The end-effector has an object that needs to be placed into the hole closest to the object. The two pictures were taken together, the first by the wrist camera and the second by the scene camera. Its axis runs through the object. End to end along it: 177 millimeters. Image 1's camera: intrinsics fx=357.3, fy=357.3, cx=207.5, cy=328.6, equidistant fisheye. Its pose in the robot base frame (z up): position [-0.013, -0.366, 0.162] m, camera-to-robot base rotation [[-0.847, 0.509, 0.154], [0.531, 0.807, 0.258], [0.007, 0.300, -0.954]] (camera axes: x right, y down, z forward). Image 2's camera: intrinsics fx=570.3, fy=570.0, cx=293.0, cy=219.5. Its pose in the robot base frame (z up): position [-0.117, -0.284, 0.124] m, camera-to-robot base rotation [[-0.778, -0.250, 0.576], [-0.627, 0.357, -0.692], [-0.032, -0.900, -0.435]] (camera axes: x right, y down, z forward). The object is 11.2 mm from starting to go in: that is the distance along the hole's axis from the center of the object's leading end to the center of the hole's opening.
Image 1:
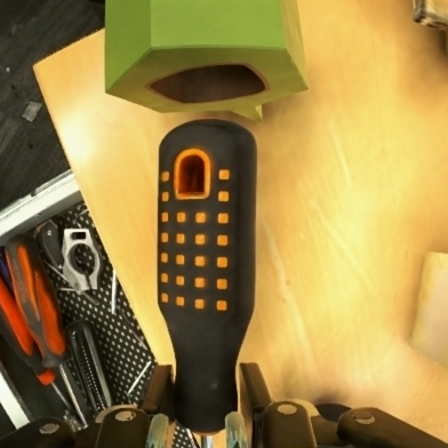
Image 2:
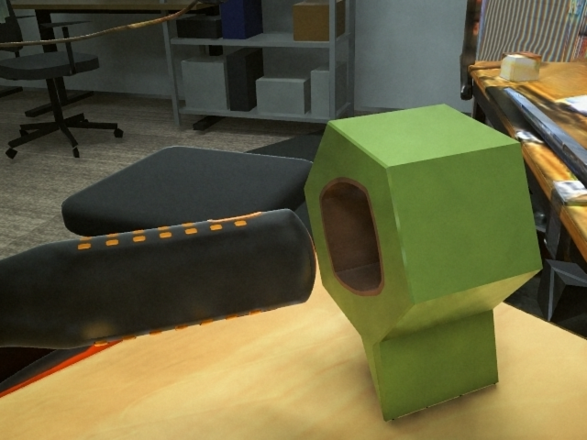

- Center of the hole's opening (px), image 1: (209, 86)
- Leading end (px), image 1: (210, 119)
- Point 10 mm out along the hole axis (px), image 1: (211, 114)
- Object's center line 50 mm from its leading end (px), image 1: (209, 271)
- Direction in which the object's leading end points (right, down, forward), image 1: [0.01, -0.96, -0.28]
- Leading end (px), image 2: (312, 252)
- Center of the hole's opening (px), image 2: (348, 236)
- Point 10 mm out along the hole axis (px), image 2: (316, 243)
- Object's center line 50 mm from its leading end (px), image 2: (127, 285)
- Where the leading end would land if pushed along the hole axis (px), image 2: (348, 244)
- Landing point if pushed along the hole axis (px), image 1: (208, 88)
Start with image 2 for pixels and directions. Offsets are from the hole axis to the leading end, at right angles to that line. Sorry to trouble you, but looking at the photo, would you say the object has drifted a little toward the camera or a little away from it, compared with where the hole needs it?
away
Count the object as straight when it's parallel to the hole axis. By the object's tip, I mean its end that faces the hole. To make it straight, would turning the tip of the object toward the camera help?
No
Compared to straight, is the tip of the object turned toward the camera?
Yes
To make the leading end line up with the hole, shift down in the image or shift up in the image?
Up
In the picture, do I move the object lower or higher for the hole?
Move it higher in the picture.
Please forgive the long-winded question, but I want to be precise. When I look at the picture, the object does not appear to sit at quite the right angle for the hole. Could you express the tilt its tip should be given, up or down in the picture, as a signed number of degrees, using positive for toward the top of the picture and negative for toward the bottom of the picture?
+3°
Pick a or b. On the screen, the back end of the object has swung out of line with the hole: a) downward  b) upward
b
